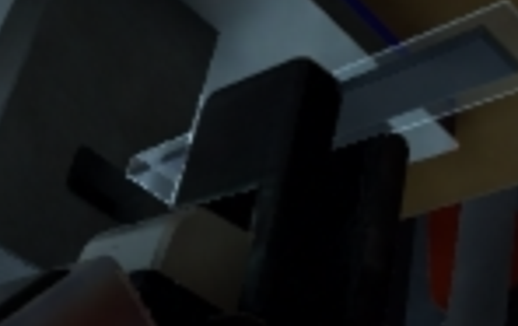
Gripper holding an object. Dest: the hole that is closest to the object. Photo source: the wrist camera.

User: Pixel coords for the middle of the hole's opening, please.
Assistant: (108,188)
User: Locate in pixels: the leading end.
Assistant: (151,183)
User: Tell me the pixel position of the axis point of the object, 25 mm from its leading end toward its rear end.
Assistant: (258,142)
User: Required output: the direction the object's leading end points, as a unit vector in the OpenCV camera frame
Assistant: [-0.65, 0.27, 0.71]
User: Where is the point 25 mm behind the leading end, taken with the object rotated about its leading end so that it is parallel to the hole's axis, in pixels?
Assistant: (259,141)
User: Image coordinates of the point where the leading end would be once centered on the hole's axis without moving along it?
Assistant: (157,169)
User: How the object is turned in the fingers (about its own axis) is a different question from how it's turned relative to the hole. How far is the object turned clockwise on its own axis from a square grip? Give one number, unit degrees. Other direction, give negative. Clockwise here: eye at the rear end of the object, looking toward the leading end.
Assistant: 0
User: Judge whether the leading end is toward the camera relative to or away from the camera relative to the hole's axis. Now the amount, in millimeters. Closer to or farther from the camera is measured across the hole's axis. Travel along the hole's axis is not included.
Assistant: toward, 2.4 mm
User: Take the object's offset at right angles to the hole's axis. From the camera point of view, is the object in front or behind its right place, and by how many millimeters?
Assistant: In front, 2.4 mm
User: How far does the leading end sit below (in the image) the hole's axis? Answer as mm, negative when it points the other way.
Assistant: 1.9
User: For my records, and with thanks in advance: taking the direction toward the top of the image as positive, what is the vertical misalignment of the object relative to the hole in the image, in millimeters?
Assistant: -1.9 mm
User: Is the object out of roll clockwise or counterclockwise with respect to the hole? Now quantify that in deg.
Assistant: counterclockwise, 1°
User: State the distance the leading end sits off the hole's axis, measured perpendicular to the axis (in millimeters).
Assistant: 3.1 mm
